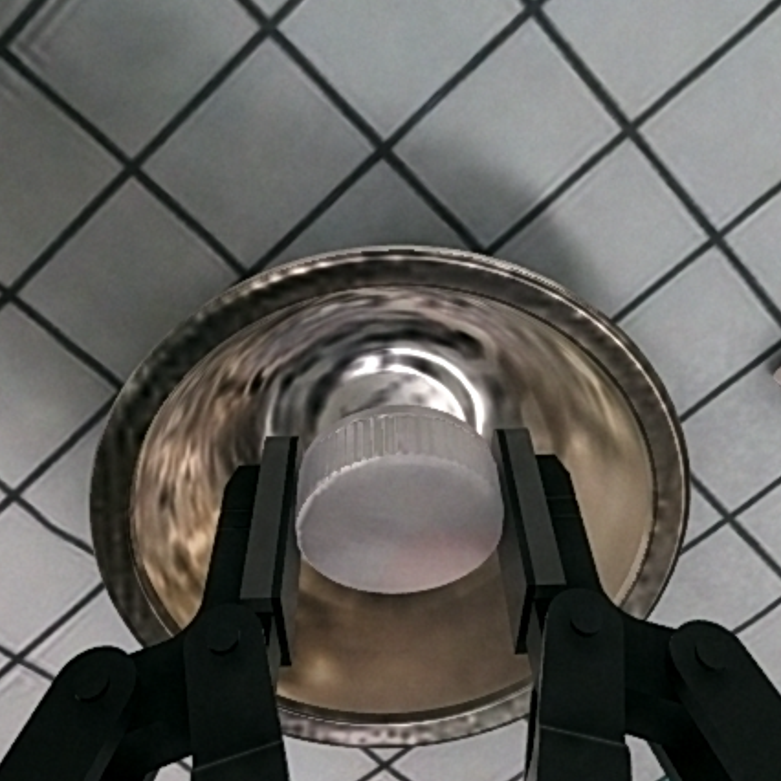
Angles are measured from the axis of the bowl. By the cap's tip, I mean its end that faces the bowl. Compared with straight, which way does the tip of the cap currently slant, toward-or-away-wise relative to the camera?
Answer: Toward the camera
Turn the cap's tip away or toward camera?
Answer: away
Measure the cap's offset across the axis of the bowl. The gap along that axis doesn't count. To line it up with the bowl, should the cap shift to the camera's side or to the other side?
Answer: the other side
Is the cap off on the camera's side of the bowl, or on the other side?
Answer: the camera's side
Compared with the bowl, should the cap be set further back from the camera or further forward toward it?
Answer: Further back
